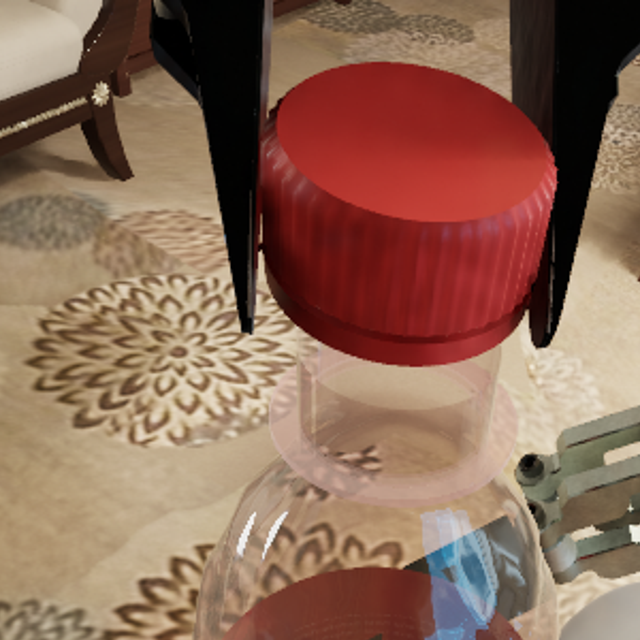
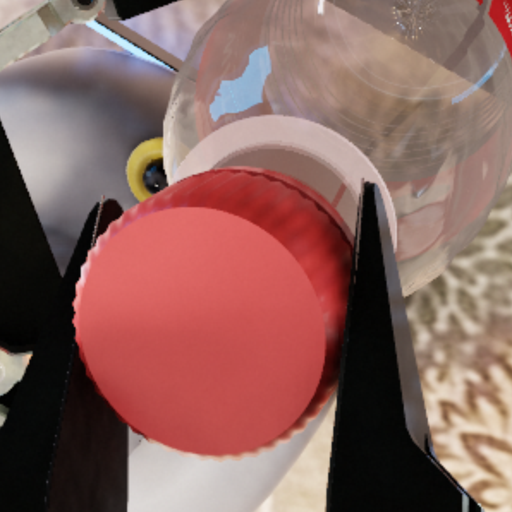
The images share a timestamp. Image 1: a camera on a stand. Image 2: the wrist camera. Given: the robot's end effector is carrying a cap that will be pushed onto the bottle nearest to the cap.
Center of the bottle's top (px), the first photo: [396, 410]
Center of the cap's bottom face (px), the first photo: [400, 271]
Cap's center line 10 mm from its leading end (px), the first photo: [408, 198]
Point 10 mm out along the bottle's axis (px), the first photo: [401, 348]
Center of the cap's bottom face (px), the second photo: [243, 292]
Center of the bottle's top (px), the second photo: [276, 233]
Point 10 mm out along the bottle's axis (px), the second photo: [258, 259]
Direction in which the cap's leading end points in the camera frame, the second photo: [0.31, -0.23, 0.92]
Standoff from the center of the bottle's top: 20.9 mm
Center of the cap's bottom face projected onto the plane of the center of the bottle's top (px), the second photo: [281, 232]
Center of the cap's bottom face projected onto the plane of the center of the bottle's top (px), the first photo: [390, 411]
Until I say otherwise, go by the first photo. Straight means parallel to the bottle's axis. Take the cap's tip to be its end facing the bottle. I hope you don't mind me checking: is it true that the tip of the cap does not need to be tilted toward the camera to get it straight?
No
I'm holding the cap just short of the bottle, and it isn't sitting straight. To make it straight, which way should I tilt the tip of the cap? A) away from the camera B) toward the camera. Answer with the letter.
B
